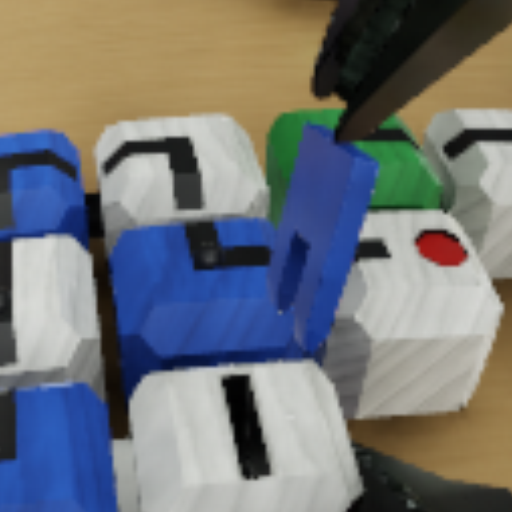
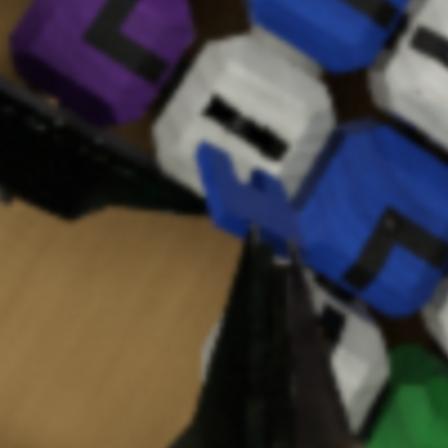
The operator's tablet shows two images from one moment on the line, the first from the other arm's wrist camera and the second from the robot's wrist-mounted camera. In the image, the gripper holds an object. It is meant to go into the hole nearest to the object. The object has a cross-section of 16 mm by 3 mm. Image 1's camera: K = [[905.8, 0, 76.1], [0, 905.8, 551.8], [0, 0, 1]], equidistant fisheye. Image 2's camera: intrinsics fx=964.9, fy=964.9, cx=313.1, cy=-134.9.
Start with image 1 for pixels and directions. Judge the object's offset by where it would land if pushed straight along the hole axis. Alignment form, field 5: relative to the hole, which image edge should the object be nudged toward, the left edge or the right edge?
Left edge
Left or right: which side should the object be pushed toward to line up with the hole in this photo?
left
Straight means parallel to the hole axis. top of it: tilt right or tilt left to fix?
left
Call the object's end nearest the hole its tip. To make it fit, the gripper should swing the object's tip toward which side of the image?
Right
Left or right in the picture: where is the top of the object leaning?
Right
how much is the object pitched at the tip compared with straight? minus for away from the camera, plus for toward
+23°
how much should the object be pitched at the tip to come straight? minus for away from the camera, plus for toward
-23°
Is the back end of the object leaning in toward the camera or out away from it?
away
